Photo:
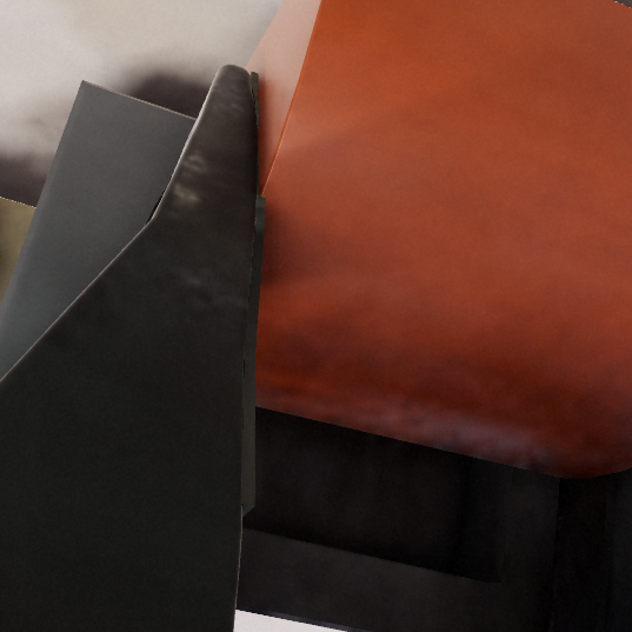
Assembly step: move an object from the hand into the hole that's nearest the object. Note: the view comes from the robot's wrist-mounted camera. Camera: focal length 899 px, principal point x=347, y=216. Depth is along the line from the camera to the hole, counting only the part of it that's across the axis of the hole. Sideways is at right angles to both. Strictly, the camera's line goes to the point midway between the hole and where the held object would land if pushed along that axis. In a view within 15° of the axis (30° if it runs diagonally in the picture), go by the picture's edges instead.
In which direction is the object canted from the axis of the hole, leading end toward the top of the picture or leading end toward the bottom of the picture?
up
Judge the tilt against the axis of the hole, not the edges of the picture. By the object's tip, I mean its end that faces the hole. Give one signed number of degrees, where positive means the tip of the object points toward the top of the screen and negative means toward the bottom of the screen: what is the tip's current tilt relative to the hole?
2
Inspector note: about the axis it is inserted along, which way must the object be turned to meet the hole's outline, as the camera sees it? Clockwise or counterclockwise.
clockwise
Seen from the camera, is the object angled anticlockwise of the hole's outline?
Yes
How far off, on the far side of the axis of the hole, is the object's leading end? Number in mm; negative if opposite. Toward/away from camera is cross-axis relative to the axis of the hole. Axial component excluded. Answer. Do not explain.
11.0
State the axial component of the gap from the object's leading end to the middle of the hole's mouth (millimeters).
10.0
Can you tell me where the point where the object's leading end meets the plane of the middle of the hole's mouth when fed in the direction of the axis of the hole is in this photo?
x=374, y=299
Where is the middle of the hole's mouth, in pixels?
x=333, y=377
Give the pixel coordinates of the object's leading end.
x=403, y=280
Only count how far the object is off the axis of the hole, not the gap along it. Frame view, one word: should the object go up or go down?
down
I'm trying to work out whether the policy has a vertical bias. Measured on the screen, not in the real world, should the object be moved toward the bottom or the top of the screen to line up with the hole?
Bottom
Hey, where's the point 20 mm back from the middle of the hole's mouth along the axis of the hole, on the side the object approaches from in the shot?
x=392, y=346
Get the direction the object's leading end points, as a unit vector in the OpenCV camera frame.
[-0.36, 0.30, 0.89]
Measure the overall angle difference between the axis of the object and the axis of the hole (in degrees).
2
